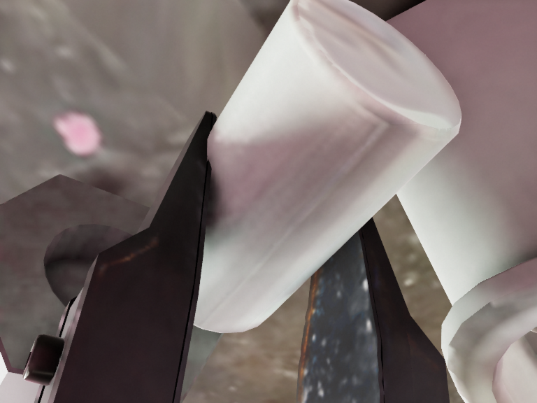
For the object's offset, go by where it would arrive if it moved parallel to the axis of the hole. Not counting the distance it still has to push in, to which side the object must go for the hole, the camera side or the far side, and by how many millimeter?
To the far side, 4 mm.

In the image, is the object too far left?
No

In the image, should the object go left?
Yes

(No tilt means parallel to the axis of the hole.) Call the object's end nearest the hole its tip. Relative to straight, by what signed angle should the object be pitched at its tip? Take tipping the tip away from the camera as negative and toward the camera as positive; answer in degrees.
+10°

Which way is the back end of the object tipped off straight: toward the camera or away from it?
The back end is tipped toward the camera.

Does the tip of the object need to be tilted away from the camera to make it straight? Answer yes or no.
no
